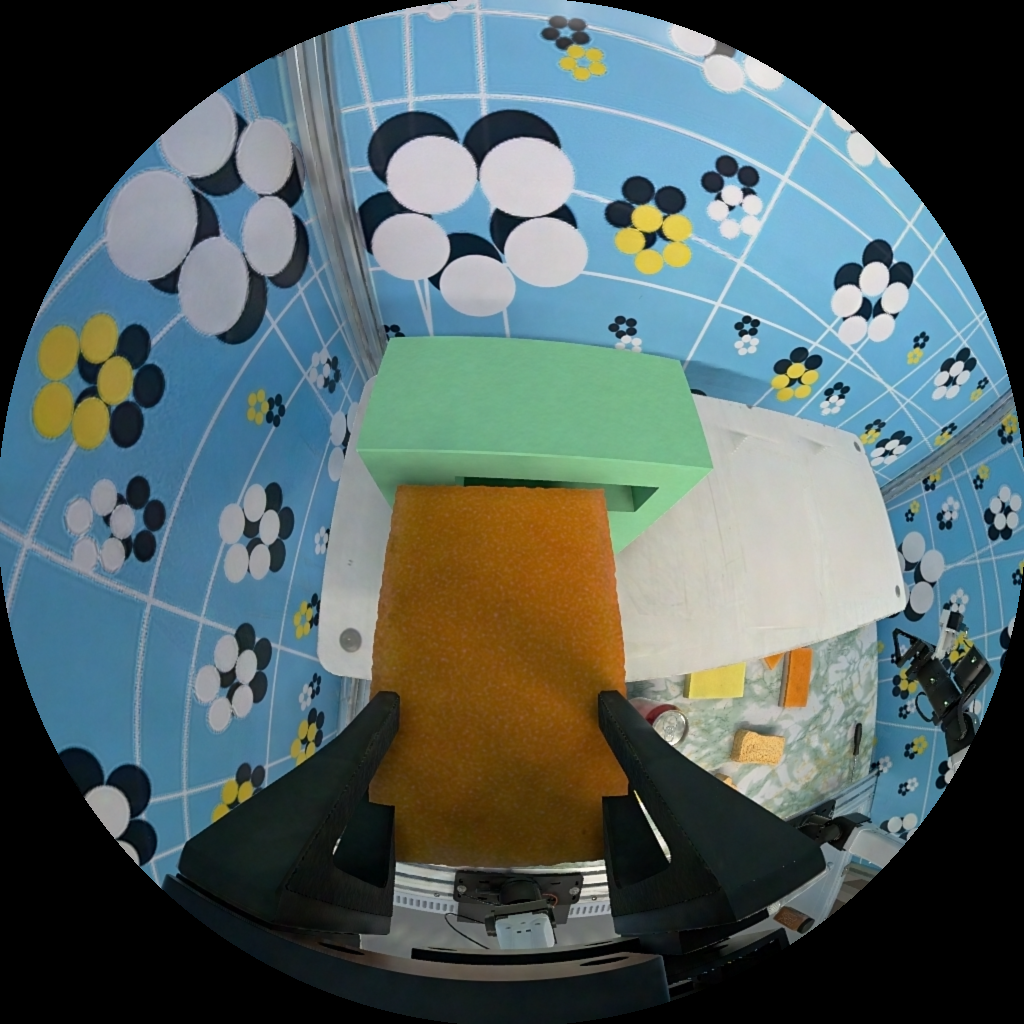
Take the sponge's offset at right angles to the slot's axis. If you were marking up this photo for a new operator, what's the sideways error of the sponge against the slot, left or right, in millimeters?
Left, 19.3 mm
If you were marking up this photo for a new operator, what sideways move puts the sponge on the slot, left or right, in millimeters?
Right, 19.3 mm
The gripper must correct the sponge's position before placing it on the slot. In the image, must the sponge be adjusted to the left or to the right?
To the right
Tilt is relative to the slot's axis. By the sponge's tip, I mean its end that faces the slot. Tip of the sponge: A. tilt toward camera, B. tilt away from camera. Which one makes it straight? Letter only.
A
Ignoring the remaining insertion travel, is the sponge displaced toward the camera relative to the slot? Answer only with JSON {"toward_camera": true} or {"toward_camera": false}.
{"toward_camera": true}
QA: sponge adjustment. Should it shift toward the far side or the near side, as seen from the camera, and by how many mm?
Far side, 1.4 mm
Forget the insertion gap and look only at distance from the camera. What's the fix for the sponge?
Move it away from the camera.
